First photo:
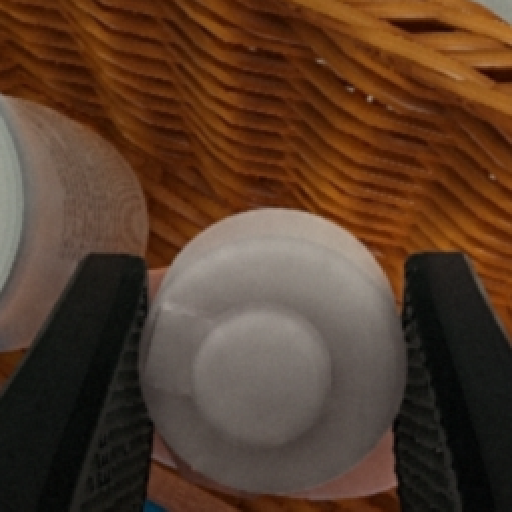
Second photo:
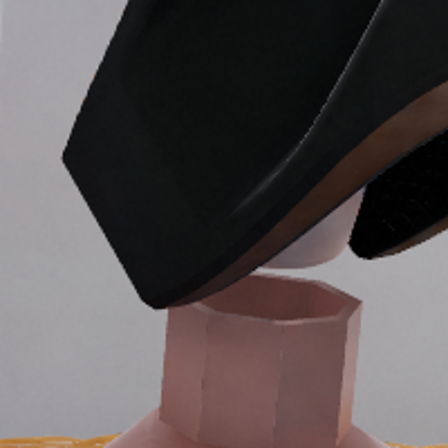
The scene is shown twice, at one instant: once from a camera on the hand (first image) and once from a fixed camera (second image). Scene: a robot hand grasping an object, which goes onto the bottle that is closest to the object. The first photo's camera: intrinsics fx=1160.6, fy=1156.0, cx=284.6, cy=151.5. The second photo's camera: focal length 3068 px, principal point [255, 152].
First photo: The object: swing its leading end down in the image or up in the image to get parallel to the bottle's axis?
Down
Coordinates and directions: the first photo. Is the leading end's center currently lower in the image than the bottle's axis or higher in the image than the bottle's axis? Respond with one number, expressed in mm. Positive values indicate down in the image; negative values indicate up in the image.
-9.5
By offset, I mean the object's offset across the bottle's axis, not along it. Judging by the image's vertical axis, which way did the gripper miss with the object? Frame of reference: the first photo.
Up
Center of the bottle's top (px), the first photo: [241, 407]
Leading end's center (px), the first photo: [275, 323]
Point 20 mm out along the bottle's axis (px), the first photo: [228, 434]
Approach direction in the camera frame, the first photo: [0.02, 0.09, 1.00]
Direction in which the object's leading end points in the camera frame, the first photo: [0.02, -0.16, 0.99]
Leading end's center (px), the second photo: [230, 216]
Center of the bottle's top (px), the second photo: [267, 297]
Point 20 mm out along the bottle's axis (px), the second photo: [284, 108]
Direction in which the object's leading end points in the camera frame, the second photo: [-0.27, 0.89, 0.37]
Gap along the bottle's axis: 6.0 mm
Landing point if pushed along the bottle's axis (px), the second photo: [226, 270]
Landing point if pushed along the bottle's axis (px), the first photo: [277, 320]
